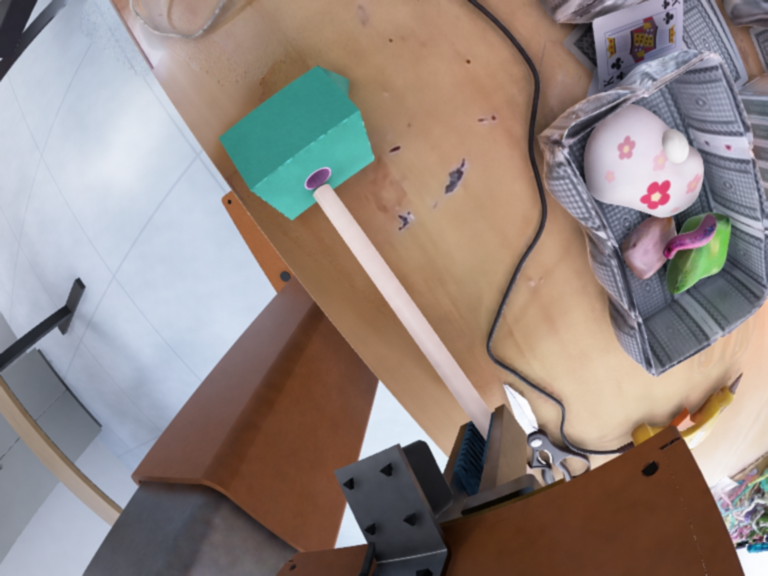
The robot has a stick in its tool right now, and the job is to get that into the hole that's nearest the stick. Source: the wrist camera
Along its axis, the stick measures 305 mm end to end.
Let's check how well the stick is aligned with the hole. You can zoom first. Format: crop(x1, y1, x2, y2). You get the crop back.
crop(260, 130, 370, 240)
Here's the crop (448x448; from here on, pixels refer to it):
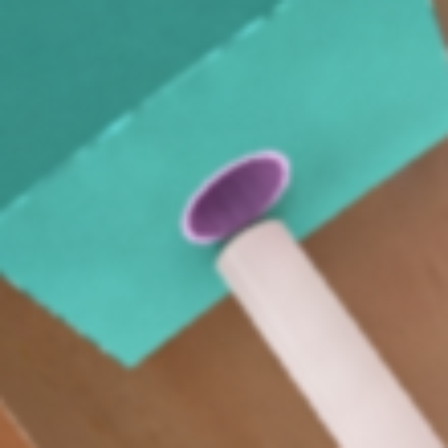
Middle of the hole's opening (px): (236, 198)
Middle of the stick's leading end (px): (250, 246)
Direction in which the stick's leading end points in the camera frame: [-0.57, -0.81, 0.14]
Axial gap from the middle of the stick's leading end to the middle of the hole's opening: 2.7 mm
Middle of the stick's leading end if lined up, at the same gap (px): (247, 213)
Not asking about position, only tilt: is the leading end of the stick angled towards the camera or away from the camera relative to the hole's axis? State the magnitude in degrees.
Away, 1°
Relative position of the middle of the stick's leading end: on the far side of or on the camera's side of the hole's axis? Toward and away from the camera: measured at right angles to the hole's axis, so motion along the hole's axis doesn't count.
Far side
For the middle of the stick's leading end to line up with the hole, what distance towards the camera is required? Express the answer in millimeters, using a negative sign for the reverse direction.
8.7
